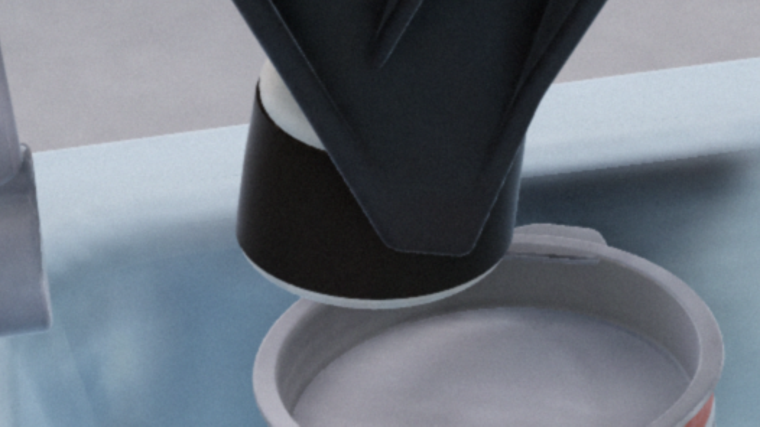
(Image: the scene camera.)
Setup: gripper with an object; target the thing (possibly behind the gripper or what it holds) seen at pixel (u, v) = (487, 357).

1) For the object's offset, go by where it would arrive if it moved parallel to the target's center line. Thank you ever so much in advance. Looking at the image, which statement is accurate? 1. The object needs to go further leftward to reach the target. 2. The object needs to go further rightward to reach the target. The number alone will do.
2
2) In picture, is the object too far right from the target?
No
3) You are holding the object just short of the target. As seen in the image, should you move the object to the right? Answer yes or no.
Yes
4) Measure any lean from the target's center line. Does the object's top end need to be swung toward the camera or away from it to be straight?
The top end needs to be swung away from the camera.
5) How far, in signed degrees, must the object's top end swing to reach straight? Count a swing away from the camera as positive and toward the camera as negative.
+4°
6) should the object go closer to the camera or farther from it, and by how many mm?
farther from the camera, 13.0 mm
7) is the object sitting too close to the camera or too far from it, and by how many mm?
too close to the camera, 13.0 mm
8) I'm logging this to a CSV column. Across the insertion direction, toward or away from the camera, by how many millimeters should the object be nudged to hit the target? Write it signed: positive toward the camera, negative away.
-13.0
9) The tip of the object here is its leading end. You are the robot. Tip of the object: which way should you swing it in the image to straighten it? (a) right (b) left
a
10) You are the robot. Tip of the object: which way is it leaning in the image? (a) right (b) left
b
